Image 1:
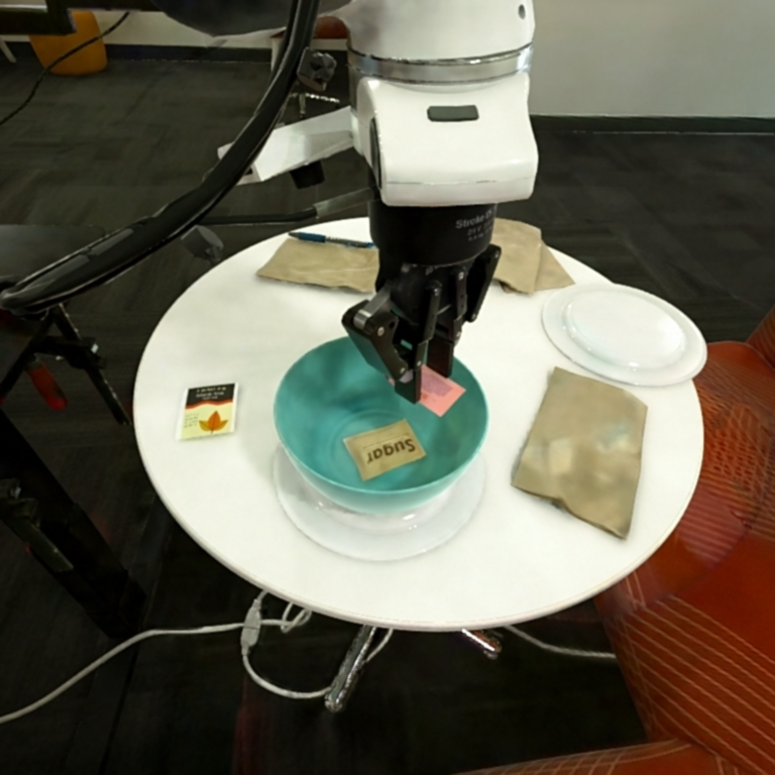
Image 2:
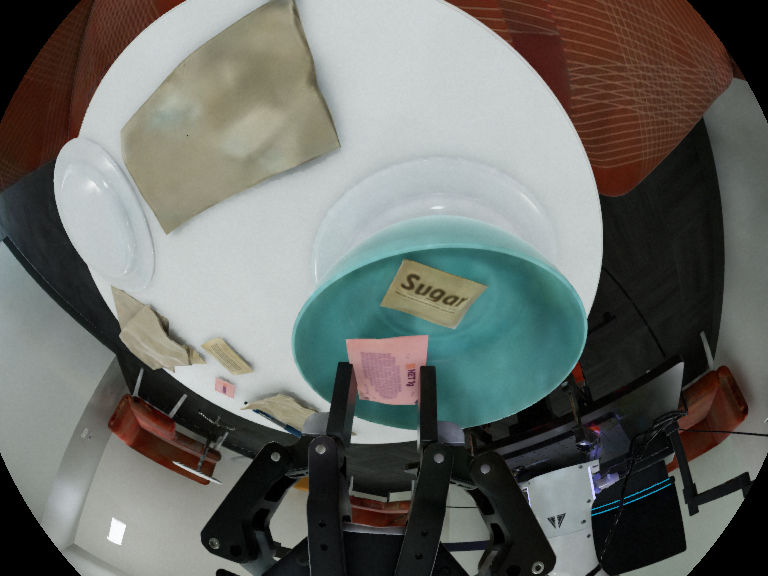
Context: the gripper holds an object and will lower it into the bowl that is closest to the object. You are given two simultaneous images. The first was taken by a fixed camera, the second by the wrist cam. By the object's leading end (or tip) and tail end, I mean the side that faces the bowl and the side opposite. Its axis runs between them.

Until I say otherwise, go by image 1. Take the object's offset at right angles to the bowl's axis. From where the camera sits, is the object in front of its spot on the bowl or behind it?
behind
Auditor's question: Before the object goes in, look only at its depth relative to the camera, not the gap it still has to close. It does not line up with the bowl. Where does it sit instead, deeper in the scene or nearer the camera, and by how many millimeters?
Deeper in the scene, 8.5 mm
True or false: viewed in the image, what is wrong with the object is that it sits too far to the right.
True
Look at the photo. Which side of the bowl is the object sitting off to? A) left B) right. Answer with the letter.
B
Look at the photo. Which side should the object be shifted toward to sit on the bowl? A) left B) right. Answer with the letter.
A
